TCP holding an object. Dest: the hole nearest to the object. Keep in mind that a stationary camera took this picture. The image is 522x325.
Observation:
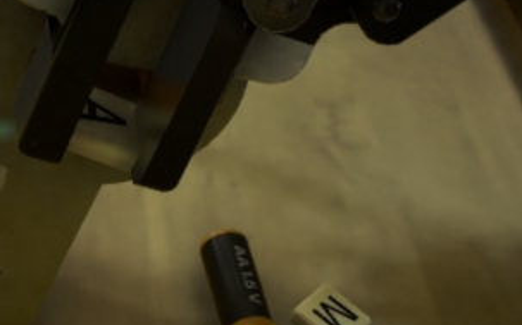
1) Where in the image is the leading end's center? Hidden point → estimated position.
(93, 95)

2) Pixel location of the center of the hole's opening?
(95, 73)

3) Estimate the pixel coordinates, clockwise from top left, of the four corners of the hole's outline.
(46, 50), (149, 73), (141, 95), (38, 73)

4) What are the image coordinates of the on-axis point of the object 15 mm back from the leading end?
(96, 137)

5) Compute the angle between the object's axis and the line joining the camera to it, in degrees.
32°

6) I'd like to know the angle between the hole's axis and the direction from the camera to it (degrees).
37°

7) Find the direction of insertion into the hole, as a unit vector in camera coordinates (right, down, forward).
[-0.27, -0.66, 0.71]

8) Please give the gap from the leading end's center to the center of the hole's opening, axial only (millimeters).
3 mm

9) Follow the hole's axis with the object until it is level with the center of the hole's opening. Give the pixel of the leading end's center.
(92, 85)

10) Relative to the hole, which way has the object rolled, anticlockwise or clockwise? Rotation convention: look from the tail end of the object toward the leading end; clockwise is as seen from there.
Clockwise

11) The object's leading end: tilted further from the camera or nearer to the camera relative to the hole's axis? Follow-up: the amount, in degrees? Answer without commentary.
Further, 6°

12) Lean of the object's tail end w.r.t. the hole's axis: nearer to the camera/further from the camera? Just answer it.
Nearer

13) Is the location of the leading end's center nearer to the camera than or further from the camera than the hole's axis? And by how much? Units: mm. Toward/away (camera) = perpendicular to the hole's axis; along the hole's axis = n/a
Further, 3 mm

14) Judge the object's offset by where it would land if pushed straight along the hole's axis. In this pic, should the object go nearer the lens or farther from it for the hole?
Nearer

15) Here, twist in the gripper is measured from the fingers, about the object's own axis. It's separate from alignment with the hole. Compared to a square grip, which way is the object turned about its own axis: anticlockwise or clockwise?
Clockwise

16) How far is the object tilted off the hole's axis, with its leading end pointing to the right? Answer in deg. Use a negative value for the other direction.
0

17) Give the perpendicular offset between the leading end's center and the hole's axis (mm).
3 mm
